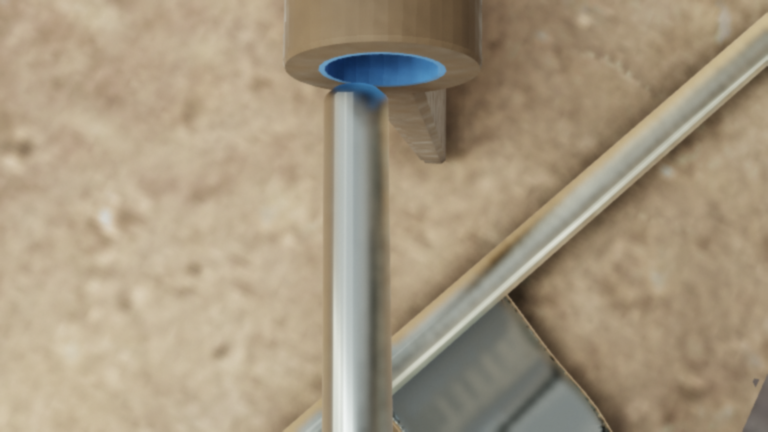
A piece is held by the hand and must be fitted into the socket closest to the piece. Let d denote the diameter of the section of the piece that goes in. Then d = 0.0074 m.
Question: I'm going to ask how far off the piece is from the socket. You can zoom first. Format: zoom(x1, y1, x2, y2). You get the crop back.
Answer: zoom(200, 0, 520, 320)
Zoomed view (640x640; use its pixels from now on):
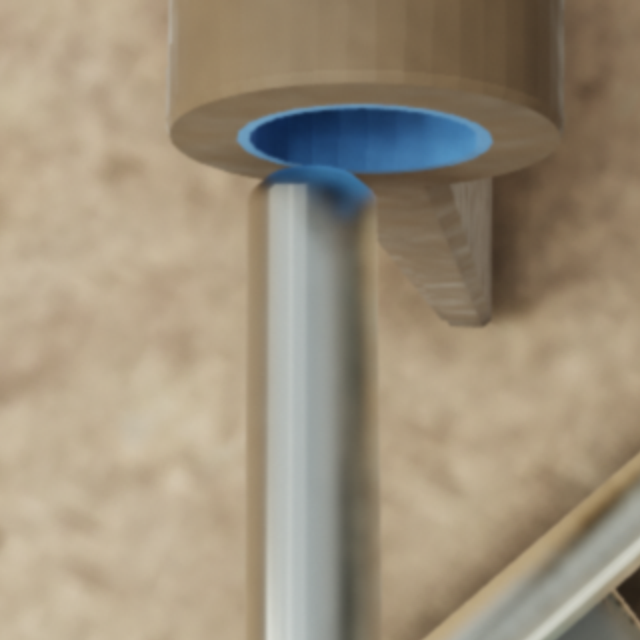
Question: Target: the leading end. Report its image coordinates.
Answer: (311, 183)
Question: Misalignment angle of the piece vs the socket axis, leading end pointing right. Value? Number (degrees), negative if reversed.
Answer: -1
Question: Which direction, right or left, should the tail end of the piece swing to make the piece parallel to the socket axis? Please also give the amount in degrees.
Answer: 1 deg left
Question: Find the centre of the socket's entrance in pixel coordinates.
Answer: (364, 141)
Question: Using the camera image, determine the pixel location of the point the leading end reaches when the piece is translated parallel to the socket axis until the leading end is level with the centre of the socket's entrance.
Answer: (311, 155)
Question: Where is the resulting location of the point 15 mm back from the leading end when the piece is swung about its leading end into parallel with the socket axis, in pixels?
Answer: (308, 444)
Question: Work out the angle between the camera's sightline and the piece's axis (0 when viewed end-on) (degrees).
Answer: 68
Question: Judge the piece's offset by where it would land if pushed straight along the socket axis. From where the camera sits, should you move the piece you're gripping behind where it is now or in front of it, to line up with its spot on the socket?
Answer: In front
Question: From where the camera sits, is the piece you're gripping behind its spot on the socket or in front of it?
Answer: Behind
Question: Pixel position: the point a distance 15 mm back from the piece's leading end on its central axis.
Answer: (312, 438)
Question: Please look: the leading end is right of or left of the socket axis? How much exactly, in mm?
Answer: 3.0 mm left
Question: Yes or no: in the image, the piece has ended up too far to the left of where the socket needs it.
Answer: Yes
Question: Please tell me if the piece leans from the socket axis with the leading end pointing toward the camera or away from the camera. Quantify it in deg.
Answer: 8 deg away
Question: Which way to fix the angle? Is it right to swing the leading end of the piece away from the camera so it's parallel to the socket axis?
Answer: no
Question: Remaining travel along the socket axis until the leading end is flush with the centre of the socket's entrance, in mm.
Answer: 1.6 mm
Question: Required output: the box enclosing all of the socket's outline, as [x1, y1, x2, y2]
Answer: [249, 108, 480, 170]
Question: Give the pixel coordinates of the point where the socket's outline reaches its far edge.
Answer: (362, 170)
